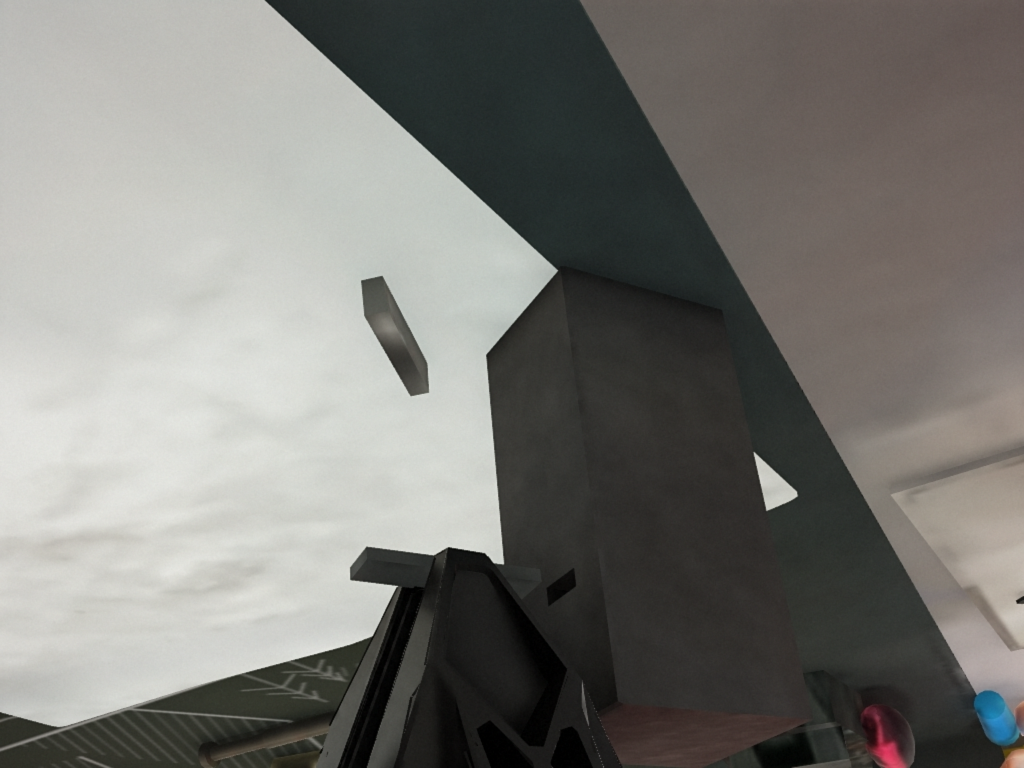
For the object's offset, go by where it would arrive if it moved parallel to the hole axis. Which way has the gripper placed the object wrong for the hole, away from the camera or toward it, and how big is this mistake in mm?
Toward the camera, 2 mm.

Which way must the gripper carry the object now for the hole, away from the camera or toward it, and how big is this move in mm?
Away from the camera, 2 mm.

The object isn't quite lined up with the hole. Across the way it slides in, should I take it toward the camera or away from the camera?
away
